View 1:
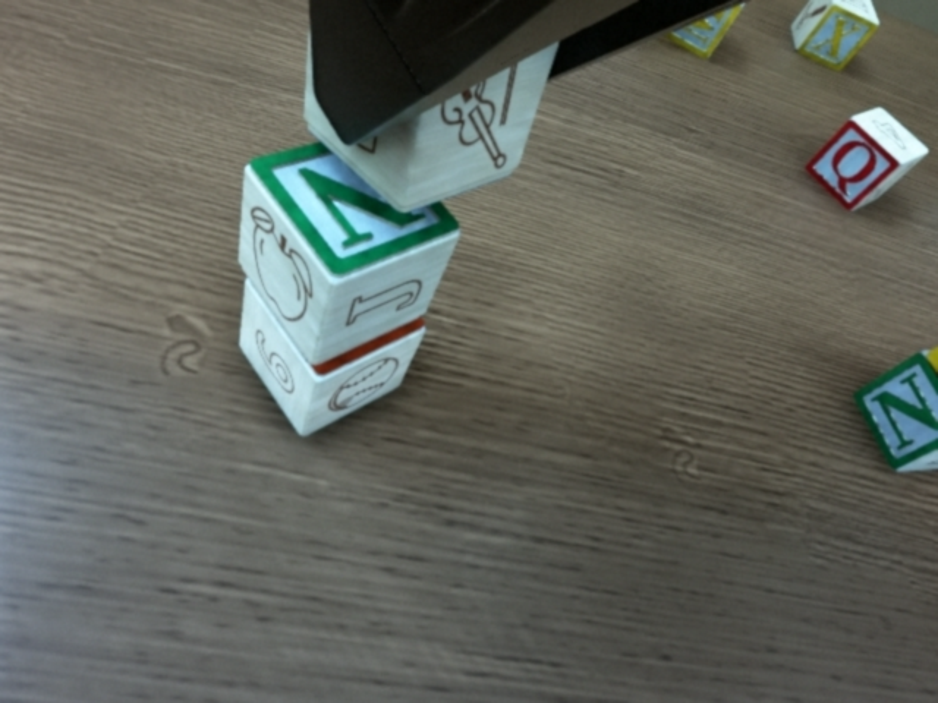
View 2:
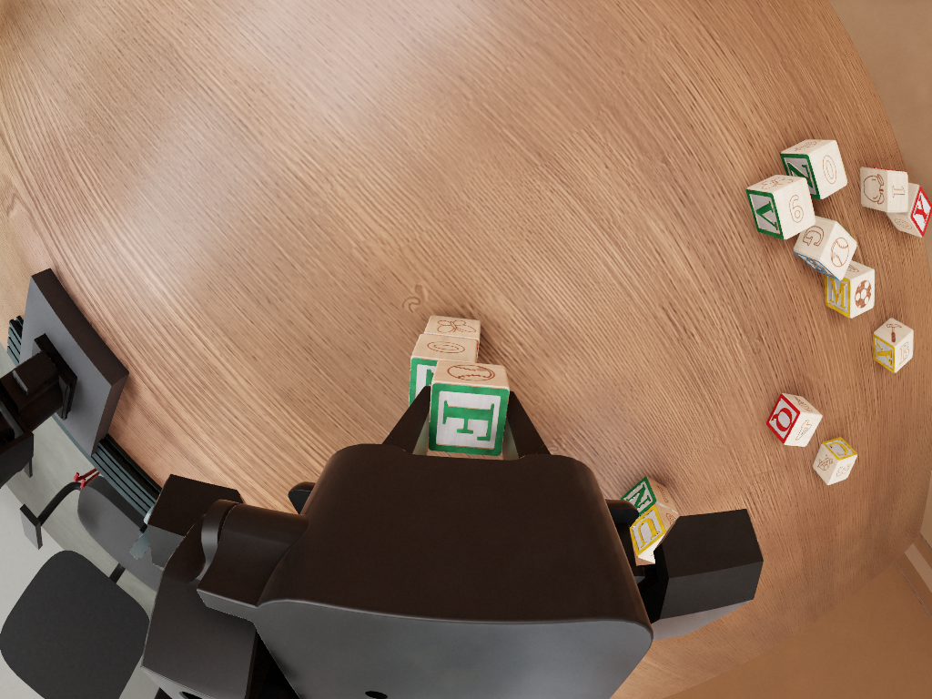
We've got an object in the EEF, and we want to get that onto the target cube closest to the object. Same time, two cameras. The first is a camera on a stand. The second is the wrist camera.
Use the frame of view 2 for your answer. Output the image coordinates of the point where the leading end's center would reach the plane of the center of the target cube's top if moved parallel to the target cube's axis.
(469, 387)
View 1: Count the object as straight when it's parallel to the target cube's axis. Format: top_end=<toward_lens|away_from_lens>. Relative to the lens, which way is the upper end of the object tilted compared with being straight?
top_end=away_from_lens
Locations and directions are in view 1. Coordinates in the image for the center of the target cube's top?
(358, 194)
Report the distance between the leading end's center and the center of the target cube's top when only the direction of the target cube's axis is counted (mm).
4.5 mm
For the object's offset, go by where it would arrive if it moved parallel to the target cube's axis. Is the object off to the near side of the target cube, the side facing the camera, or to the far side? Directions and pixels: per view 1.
far
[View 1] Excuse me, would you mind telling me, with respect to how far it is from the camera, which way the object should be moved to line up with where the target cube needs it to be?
Nearer the camera
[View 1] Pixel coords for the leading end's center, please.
(411, 150)
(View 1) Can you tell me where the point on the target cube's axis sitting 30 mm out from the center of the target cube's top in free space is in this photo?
(395, 50)
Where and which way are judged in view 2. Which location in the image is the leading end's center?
(468, 392)
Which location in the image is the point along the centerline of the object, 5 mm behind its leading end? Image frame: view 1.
(416, 127)
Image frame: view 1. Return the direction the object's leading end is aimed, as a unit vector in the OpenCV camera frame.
[-0.23, 0.65, 0.73]
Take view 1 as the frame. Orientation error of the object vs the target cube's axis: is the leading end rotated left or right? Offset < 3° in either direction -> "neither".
right
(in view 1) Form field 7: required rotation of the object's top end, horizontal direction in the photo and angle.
Right, 6°
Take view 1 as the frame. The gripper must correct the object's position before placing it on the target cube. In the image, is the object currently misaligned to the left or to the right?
To the right
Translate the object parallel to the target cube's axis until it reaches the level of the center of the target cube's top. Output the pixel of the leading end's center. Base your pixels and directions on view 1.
(406, 168)
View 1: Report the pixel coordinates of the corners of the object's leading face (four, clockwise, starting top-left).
(303, 126), (420, 97), (515, 173), (400, 215)
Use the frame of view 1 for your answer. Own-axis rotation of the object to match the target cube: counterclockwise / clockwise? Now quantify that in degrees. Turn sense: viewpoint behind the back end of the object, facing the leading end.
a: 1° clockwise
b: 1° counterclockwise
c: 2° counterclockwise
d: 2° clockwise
d
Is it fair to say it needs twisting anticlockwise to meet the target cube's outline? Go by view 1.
No
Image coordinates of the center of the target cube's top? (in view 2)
(440, 389)
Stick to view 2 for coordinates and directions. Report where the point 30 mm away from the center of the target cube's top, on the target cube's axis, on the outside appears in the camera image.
(432, 426)
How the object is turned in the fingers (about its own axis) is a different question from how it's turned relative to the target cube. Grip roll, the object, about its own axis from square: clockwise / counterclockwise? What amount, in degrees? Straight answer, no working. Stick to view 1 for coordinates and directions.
clockwise, 1°
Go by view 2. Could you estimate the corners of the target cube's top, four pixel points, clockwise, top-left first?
(410, 357), (475, 365), (468, 418), (408, 411)
